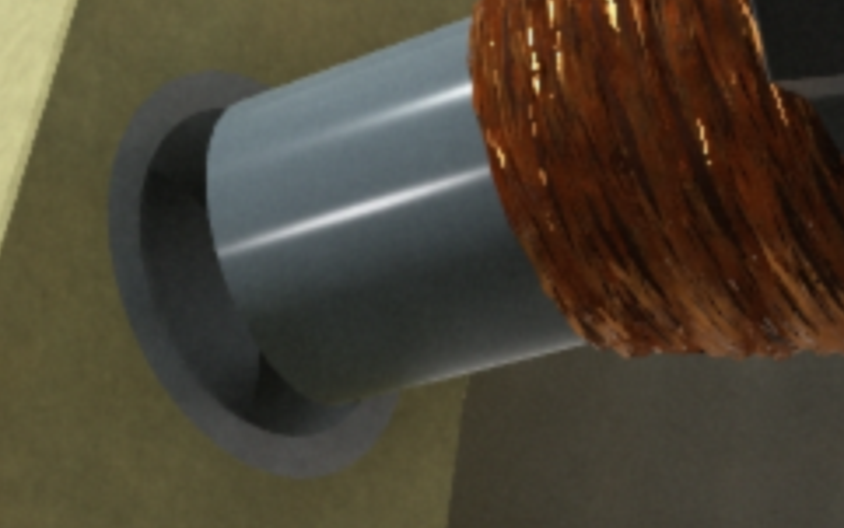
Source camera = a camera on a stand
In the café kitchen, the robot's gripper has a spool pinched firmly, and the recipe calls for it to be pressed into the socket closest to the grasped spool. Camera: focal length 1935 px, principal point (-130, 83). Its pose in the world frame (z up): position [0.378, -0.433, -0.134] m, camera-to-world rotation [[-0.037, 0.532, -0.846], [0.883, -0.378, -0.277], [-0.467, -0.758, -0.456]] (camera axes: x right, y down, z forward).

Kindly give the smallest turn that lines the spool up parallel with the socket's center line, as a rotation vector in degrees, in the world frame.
[9, -2, -9]

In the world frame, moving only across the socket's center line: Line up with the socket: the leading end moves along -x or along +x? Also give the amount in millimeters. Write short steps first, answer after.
Move toward the bottom of the picture ≈ 0.6 mm, along [0.61, -0.01, -0.79]
Move to the far side ≈ 0.2 mm, along [-0.66, 0.54, -0.52]
x: 0.6 × 0.61 + 0.2 × -0.66 = 0.2 mm
=> +x, 0.2 mm

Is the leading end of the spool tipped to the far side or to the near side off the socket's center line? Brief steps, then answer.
Leading end at (294, 249)
30 mm back along its center line: (671, 135)
If it were straight, that would be at (627, 129)
The difference has a component of 49.2 px to the far side
At about 7.55 px/mm, that's 49.2 / 7.55 = 6.5 mm
Its back end leans asin(6.5 / 30) = 13° that way, so its leading end points to the near side
=> Near side

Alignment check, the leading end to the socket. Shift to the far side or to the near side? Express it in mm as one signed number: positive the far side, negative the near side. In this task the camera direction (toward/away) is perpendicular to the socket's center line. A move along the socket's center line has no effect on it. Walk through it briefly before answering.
Leading end at (294, 249), socket at (265, 267)
Gap along the axis ≈ 3.7 mm
Pushed straight in, it lands at (260, 262)
Its miss has a component of 1.8 px to the near side
Scale that way ≈ 8.15 px/mm
Offset = 1.8 / 8.15 = 0.2 mm
=> +0.2

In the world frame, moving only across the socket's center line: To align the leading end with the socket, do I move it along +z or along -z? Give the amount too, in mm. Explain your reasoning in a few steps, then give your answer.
Move toward the bottom of the picture ≈ 0.6 mm, along [0.61, -0.01, -0.79]
Move to the far side ≈ 0.2 mm, along [-0.66, 0.54, -0.52]
z: 0.6 × -0.79 + 0.2 × -0.52 = -0.6 mm
=> -z, 0.6 mm

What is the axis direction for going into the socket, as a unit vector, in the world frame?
[-0.43, -0.84, -0.32]
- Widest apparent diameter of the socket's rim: 343 px
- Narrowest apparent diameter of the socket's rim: 220 px
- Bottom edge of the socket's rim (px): (328, 430)
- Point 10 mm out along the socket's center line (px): (361, 233)
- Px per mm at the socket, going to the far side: 8.1
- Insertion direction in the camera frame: [-0.58, 0.33, 0.75]
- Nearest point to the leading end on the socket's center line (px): (299, 255)
